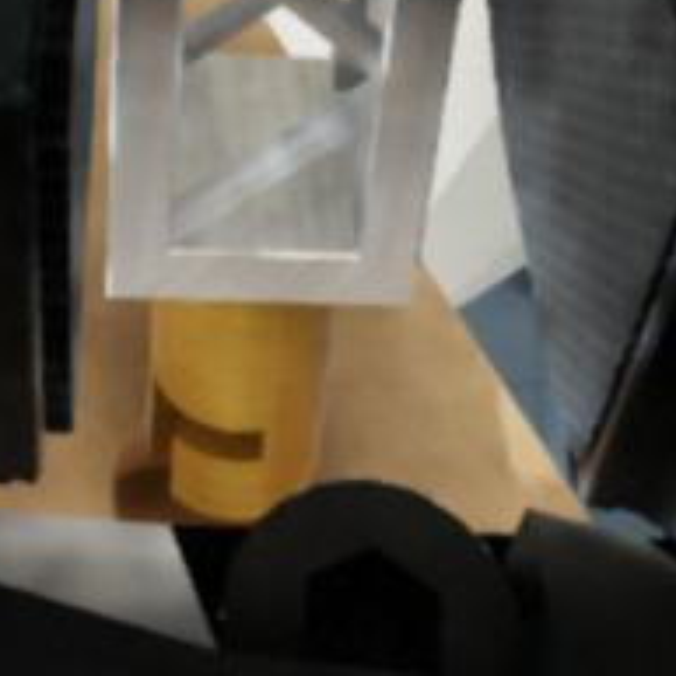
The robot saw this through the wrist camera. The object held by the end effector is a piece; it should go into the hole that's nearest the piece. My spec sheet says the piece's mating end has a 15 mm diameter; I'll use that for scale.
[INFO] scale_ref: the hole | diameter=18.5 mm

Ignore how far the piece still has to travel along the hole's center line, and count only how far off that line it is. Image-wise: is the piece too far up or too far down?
Too far up
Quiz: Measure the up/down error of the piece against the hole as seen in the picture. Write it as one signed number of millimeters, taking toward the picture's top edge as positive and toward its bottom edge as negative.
+2 mm
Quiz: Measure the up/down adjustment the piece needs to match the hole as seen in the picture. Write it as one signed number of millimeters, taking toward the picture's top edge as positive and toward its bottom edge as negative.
-2 mm
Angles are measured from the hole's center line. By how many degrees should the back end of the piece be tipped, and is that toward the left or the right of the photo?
13°, toward the right.
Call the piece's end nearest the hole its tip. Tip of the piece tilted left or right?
Right
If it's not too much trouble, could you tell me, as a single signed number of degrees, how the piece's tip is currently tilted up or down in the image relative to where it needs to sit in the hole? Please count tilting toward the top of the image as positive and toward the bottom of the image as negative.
-11°
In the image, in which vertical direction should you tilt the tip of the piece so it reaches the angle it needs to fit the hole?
Up
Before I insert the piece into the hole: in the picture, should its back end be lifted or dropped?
Dropped
